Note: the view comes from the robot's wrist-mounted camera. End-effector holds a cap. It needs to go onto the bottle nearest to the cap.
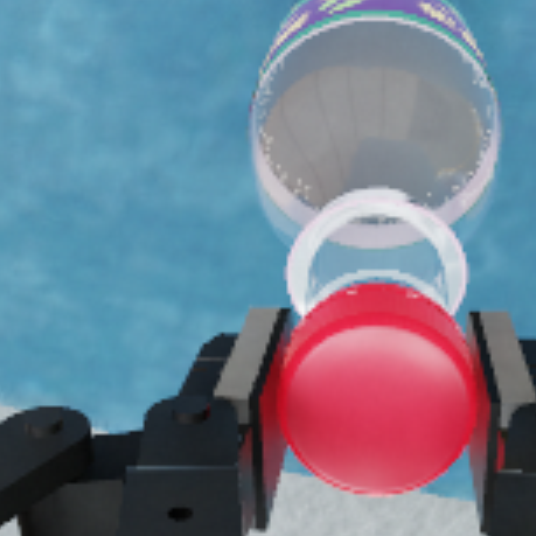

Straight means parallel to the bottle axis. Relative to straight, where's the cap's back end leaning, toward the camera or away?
It's leaning toward the camera.
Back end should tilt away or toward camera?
away
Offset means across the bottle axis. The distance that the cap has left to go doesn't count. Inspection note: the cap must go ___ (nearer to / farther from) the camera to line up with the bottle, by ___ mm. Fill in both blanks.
Nearer to, 3.1 mm
